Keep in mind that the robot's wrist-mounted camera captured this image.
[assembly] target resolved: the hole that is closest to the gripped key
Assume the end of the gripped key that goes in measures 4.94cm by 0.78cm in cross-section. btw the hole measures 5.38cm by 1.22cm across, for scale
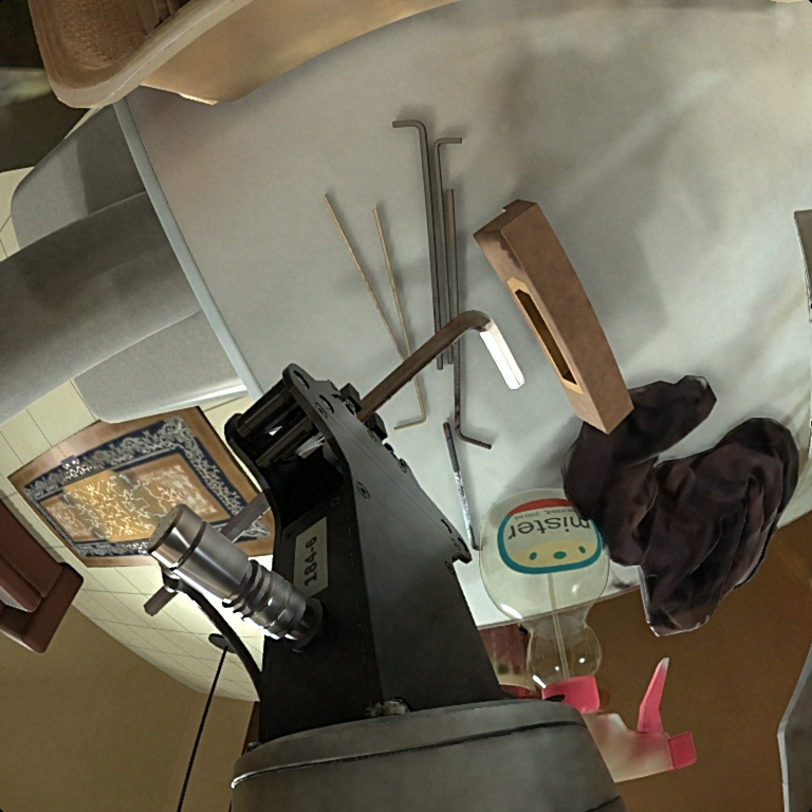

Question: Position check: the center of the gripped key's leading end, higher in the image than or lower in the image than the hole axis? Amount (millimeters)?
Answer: higher, 12.7 mm

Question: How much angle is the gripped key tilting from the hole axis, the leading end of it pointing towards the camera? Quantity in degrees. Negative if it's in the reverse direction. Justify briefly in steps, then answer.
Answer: If it were straight, the gripped key would be seen about 73° from end-on
It's seen about 69° from end-on
Its tail end leans 73 - 69 = 4° nearer to the camera, so its leading end points further from the camera
So: -4

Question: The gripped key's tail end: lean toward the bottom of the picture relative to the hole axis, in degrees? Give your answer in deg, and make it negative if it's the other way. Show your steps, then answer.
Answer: Leading end at (504, 338)
50 mm back along its center line: (428, 407)
If it were straight, that would be at (425, 404)
The difference has a component of 4.5 px toward the bottom of the picture
At about 2.15 px/mm, that's 4.5 / 2.15 = 2.1 mm
Its tail end leans asin(2.1 / 50) = 2° that way, so its leading end points toward the top of the picture
So: 2

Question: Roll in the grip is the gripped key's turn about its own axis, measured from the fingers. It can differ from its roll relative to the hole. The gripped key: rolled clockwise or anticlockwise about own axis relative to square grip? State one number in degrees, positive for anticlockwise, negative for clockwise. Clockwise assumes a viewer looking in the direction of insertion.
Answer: -2

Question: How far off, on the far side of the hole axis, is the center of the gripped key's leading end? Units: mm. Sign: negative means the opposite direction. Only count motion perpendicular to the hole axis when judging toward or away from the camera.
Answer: 17.7

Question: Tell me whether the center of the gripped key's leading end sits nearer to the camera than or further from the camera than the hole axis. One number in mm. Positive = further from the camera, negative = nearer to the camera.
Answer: 17.7
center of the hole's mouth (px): (547, 338)
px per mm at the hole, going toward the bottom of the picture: 2.2
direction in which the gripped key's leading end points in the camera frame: [0.74, -0.67, 0.07]
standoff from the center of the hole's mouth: 10.5 mm
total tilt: 5°
